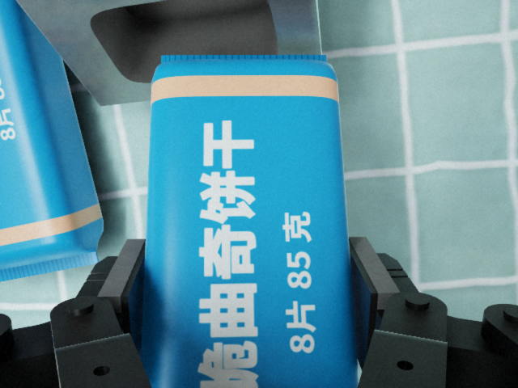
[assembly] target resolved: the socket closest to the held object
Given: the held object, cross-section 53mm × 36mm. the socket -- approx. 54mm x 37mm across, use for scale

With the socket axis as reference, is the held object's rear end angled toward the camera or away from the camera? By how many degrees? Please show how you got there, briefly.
Leading end at (244, 55)
50 mm back along its center line: (246, 211)
If it were straight, that would be at (245, 204)
The difference has a component of 8.2 px away from the camera
At about 1.38 px/mm, that's 8.2 / 1.38 = 5.9 mm
Its rear end leans asin(5.9 / 50) = 7° that way, so its leading end points toward the camera
So: Away, 7 deg
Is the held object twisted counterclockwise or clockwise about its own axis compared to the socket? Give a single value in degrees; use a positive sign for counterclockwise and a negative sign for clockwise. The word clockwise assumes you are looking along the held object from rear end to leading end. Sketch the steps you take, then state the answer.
Across its leading end, its midline runs from (166, 55) to (320, 55)
Matched to the socket, that would run from (170, 63) to (321, 47)
So it's rolled about 11° clockwise
So: -11
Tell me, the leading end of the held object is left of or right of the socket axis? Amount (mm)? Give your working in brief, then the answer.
Leading end at (244, 55), socket at (189, 42)
Gap along the axis ≈ 4.2 mm
Pushed straight in, it lands at (244, 44)
Its miss has a component of 55.0 px right
Scale that way ≈ 3.23 px/mm
Offset = 55.0 / 3.23 = 17.0 mm
So: Right, 17.0 mm
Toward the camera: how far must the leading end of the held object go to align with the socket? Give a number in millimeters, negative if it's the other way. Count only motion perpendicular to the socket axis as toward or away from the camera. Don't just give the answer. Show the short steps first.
Leading end at (244, 55), socket at (189, 42)
Gap along the axis ≈ 4.2 mm
Pushed straight in, it lands at (244, 44)
Its miss has a component of 0.3 px away from the camera
Scale that way ≈ 2.1 px/mm
Offset = 0.3 / 2.1 = 0.1 mm
So: 0.1
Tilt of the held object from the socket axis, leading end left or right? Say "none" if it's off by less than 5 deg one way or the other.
none
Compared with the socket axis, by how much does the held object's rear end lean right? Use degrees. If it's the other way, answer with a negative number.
1
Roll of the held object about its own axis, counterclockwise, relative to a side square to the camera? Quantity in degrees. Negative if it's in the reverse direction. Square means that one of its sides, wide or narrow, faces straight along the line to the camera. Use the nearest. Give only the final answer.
-1
